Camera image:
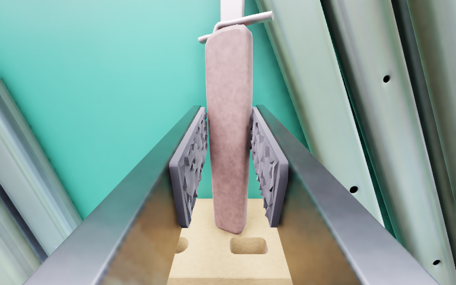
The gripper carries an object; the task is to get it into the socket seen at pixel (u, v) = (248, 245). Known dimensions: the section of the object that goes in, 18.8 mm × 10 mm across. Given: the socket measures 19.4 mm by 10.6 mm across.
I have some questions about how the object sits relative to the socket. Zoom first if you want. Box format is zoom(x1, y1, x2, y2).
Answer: zoom(160, 100, 330, 270)
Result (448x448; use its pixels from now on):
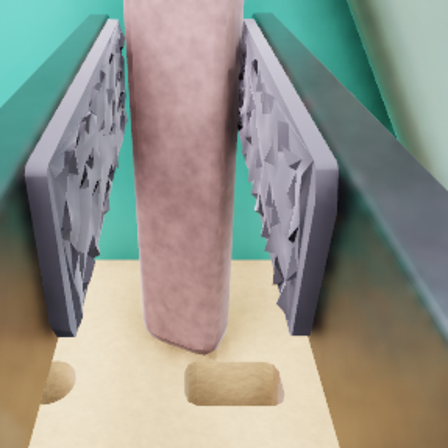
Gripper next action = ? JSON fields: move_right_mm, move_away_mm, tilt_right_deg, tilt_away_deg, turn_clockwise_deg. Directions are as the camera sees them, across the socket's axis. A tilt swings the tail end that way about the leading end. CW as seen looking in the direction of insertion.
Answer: {"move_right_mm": 10.1, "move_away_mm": -11.4, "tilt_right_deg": 0, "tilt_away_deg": 0, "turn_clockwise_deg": -25}
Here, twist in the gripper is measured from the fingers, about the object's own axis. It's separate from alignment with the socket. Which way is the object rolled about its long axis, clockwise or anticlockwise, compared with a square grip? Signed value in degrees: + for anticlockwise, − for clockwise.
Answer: -25
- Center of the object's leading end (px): x=185, y=337
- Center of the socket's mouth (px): x=233, y=382
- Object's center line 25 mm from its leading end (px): x=185, y=238
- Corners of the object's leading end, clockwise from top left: x=164, y=314, x=225, y=334, x=210, y=363, x=146, y=340
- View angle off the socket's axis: 45 degrees
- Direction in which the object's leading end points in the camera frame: [0.01, 0.97, 0.25]
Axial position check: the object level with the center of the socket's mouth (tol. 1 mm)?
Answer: Yes
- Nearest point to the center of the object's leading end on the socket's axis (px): x=233, y=381
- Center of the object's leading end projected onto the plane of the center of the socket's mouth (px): x=185, y=338
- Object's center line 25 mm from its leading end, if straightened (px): x=185, y=237
